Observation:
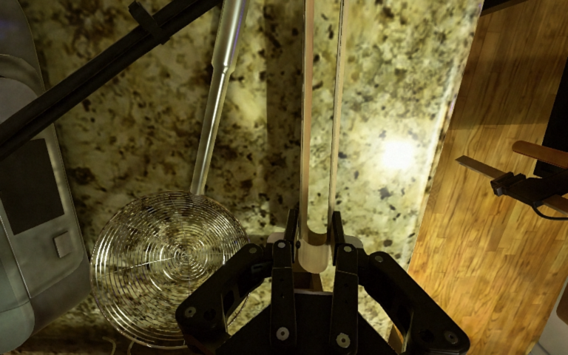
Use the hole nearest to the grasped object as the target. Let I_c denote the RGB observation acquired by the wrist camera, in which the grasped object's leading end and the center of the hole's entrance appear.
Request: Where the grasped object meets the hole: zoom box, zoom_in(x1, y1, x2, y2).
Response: zoom_in(260, 170, 410, 320)
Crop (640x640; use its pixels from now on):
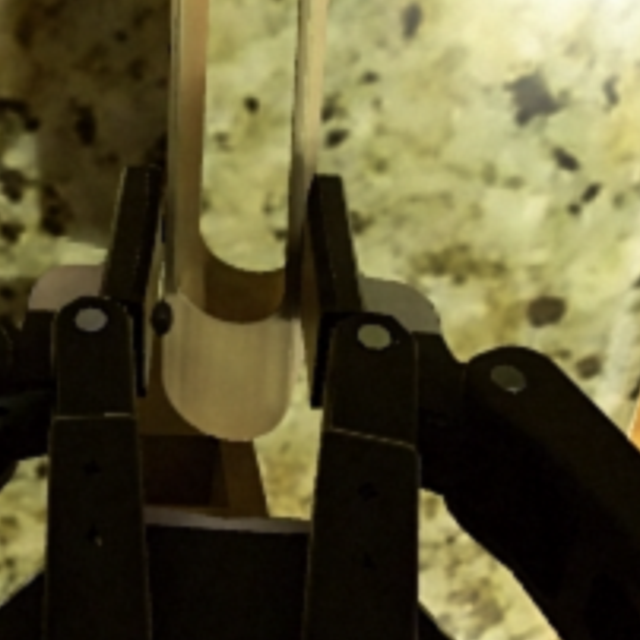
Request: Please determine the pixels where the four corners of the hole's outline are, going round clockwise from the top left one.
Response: [95, 432], [217, 436], [230, 507], [96, 503]
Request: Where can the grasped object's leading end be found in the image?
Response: [232, 409]
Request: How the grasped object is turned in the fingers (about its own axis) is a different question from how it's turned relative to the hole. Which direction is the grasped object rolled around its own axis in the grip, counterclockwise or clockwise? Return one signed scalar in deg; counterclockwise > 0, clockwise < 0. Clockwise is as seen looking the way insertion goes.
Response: -12
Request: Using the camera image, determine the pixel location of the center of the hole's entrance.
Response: [160, 468]
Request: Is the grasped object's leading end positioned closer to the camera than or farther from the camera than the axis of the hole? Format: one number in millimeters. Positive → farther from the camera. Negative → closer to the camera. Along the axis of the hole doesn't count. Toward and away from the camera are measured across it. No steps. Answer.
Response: 4.6
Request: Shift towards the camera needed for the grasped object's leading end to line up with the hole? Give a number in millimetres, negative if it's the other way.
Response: 4.6
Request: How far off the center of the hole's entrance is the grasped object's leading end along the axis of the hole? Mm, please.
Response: 13.3 mm
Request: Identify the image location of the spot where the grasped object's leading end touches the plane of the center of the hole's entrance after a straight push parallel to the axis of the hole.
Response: [226, 462]
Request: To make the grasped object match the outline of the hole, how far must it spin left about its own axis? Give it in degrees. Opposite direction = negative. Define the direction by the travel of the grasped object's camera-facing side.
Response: -20
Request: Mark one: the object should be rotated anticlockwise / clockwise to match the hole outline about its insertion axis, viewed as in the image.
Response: anticlockwise
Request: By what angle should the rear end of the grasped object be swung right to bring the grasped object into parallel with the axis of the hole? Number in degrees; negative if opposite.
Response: 4
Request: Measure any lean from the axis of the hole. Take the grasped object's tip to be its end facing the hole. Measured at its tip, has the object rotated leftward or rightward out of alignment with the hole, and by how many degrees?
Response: Rightward, 4°
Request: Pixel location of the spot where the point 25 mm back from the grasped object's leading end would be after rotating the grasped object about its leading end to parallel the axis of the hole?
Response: [245, 302]
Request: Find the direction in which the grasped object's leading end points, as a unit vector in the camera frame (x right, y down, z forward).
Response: [0.00, 0.94, 0.34]
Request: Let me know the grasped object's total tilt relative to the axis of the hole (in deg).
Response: 4
